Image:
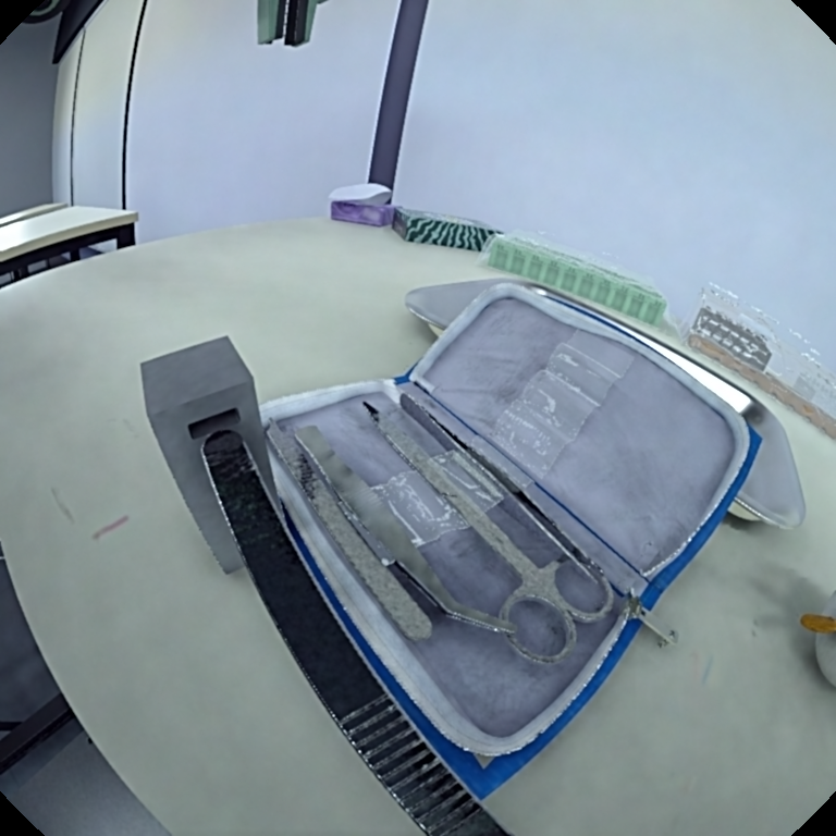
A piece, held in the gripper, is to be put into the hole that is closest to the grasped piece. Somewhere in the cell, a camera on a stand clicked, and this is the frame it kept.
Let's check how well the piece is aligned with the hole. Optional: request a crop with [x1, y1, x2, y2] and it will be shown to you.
[140, 380, 320, 560]
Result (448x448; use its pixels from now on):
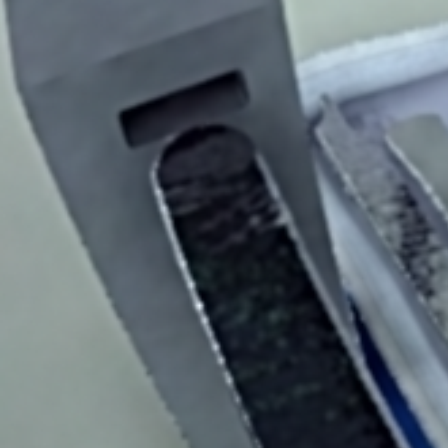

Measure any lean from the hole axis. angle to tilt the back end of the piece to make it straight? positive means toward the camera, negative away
+3°

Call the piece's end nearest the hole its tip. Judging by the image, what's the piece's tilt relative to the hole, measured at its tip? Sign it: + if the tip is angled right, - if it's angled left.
2°

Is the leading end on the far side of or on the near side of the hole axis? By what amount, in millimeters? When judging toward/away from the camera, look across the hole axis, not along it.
Far side, 2.4 mm

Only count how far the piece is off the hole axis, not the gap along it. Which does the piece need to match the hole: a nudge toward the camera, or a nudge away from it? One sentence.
It needs a nudge toward the camera.

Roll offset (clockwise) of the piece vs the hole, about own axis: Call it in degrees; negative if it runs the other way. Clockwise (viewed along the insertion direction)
-2

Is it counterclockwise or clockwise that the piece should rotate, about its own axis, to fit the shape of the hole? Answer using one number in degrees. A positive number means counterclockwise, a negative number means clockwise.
-2

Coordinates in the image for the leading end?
(192, 134)

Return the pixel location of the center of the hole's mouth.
(185, 109)

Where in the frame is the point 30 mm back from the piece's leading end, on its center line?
(310, 407)

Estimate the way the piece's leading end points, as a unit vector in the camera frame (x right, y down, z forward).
[-0.59, -0.59, 0.55]

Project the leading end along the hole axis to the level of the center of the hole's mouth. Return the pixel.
(190, 130)

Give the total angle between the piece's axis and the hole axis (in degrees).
4 degrees
